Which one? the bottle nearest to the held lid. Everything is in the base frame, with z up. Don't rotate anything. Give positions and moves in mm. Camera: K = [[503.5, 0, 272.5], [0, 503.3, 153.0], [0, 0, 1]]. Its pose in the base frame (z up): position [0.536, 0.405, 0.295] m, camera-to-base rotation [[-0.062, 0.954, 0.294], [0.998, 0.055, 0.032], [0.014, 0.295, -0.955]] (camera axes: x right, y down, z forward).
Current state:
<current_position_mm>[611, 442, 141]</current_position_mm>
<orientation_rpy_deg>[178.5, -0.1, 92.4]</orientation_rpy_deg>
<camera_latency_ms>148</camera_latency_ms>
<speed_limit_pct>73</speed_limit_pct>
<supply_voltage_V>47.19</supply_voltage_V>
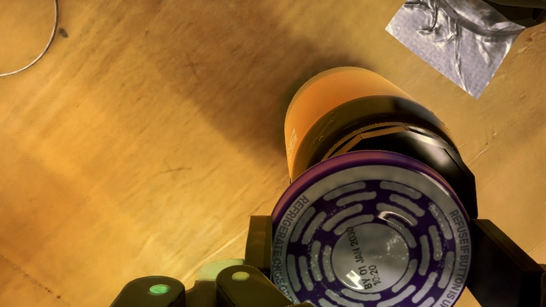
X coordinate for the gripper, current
611 mm
